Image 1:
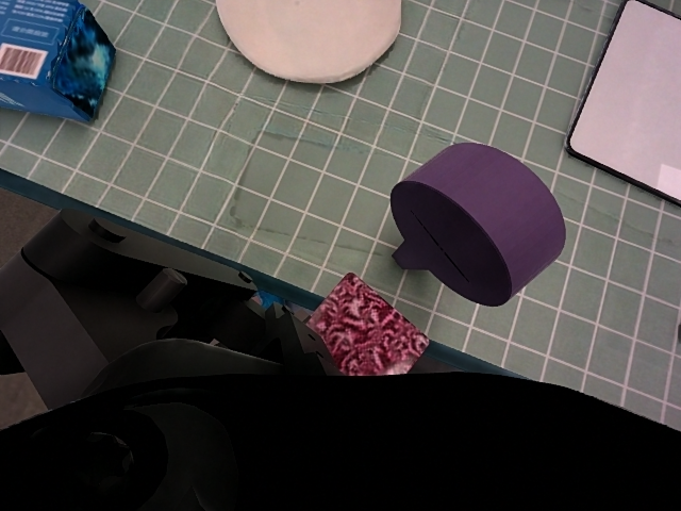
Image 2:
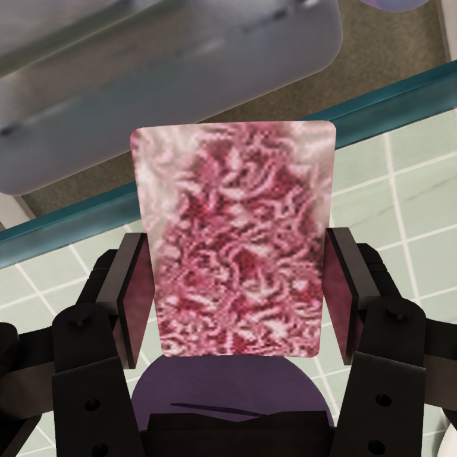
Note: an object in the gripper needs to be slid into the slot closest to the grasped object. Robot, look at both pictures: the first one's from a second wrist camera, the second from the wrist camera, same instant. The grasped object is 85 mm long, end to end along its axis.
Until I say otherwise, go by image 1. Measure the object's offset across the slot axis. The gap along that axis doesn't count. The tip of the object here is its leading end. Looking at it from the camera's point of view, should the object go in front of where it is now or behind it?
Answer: behind
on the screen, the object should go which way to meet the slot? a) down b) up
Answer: b
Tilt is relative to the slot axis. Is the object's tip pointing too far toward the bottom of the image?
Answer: No
